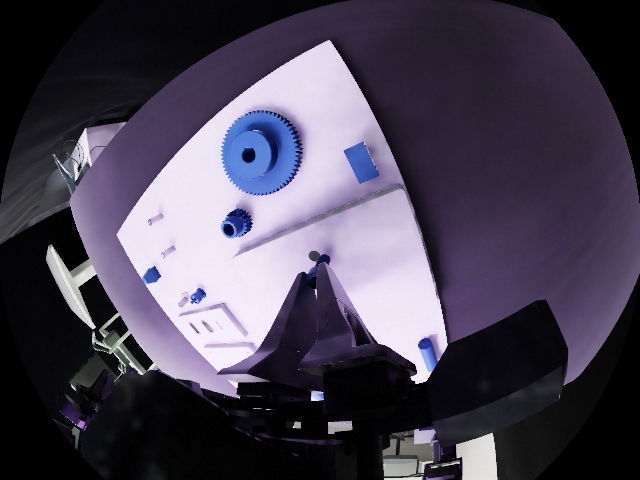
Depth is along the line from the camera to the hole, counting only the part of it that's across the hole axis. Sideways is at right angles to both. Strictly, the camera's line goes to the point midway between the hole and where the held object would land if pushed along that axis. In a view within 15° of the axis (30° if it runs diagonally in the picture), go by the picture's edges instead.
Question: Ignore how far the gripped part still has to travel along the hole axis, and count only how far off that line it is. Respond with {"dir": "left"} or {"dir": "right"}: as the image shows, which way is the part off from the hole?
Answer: {"dir": "right"}
